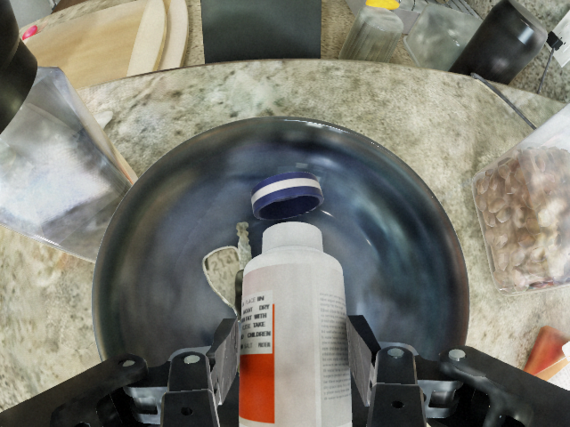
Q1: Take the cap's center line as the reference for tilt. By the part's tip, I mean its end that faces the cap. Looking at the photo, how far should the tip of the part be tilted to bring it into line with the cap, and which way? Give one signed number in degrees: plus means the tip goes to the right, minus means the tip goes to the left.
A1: -10.1°
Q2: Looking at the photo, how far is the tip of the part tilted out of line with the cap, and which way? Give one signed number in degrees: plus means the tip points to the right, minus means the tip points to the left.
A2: 10.1°
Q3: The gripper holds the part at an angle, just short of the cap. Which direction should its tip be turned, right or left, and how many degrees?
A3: Left, 10.1 degrees
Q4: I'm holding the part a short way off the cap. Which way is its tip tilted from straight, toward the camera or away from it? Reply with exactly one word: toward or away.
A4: away
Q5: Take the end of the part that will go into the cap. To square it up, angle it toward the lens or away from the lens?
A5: Toward the lens
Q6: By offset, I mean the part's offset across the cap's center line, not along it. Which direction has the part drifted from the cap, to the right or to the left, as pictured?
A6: It has drifted to the left.
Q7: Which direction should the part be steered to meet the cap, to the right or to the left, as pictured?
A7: It should be steered to the right.
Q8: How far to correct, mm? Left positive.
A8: -2 mm
